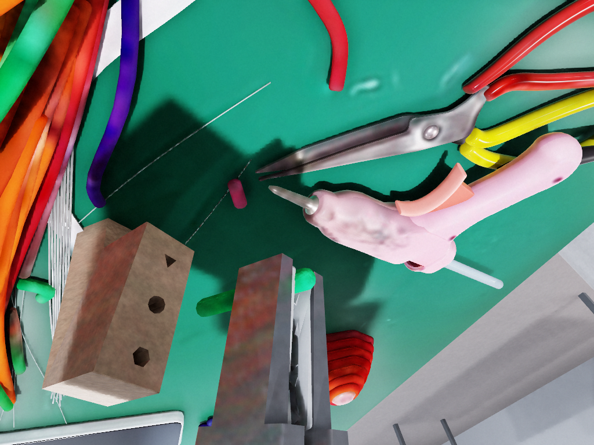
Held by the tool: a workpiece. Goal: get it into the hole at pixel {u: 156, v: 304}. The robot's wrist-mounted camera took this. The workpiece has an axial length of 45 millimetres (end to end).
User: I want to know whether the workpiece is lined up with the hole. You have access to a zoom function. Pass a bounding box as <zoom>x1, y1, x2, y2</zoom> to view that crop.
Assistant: <zoom>80, 250, 230, 400</zoom>
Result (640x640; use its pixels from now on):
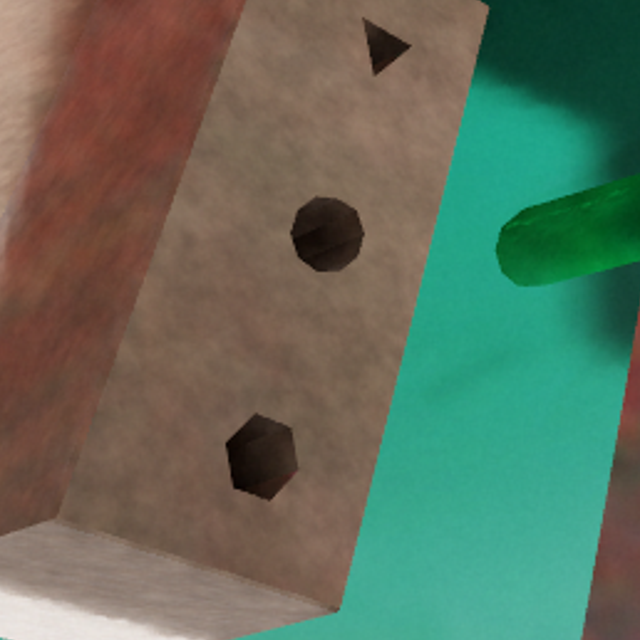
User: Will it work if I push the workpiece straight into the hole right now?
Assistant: No. Swing the workpiece's back end 3.5° toward the top of the picture and 3.8° further from the camera, pivoting on its leading end. Move the workpiece 7.3 mm toward the top of the picture and 5.5 mm further from the camera. Then slide it straight in.
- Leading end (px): (519, 251)
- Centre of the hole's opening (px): (328, 233)
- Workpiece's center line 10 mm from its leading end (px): (607, 226)
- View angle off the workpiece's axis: 40.5°
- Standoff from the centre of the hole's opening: 26.5 mm
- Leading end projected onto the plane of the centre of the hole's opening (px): (307, 334)
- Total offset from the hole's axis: 9.2 mm
